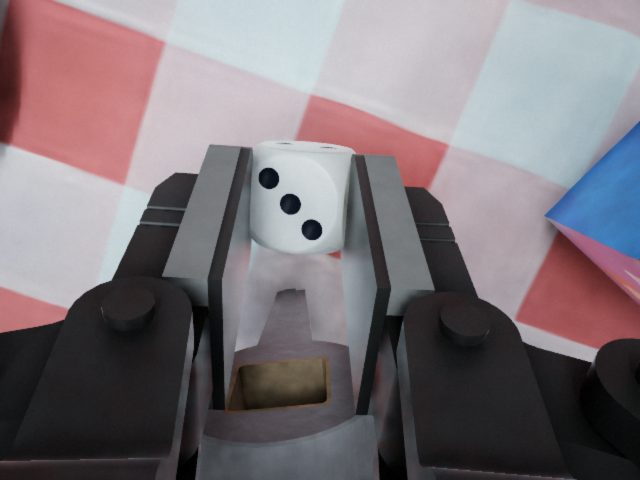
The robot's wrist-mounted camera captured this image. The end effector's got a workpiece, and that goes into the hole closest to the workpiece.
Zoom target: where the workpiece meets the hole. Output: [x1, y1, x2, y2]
[100, 110, 460, 470]
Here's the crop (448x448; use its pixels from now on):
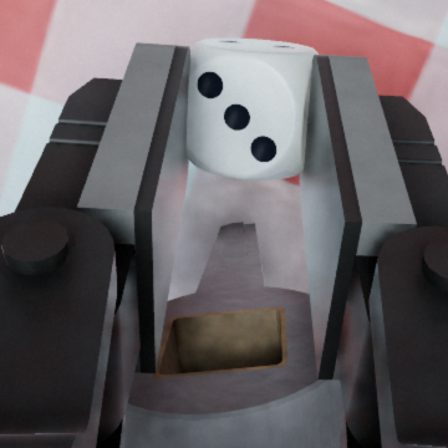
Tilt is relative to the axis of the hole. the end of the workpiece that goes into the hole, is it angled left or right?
left
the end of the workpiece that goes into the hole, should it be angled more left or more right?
right
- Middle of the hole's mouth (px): (223, 339)
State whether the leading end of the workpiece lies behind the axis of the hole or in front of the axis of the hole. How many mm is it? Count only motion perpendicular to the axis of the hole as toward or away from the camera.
1.1 mm in front
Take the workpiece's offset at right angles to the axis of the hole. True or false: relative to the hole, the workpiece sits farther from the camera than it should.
False
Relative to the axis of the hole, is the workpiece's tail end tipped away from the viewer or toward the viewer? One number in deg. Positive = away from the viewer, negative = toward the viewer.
-2
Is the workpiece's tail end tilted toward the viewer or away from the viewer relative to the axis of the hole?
Toward
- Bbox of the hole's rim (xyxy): [157, 308, 282, 375]
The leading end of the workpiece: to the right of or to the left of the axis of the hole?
Right
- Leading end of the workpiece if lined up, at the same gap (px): (202, 167)
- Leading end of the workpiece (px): (248, 164)
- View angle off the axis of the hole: 63 degrees
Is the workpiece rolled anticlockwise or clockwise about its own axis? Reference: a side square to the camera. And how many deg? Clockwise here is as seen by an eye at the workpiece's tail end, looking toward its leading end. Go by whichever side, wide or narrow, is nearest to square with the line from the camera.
13 degrees clockwise
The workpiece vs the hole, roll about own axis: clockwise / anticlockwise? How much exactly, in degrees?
13 degrees clockwise
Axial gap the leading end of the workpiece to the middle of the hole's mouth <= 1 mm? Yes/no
No
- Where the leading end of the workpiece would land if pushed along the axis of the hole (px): (267, 337)
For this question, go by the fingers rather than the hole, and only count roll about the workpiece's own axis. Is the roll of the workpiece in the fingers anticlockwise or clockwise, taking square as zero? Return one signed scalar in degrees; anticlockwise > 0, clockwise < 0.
-15
